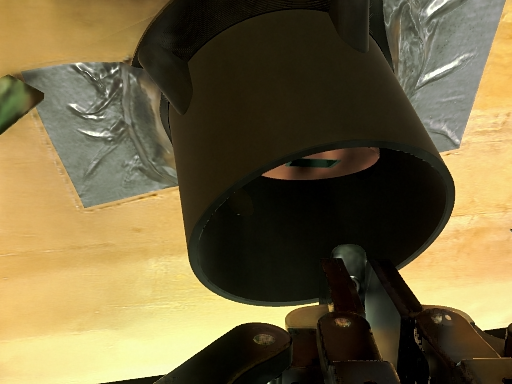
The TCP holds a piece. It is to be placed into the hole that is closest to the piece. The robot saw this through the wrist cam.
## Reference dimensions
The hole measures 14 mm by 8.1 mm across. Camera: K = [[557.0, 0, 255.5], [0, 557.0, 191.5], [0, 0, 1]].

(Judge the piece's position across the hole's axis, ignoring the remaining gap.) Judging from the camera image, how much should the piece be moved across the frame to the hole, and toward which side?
9.0 mm toward the left

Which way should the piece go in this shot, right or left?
It should go left.

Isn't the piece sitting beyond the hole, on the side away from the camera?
Yes
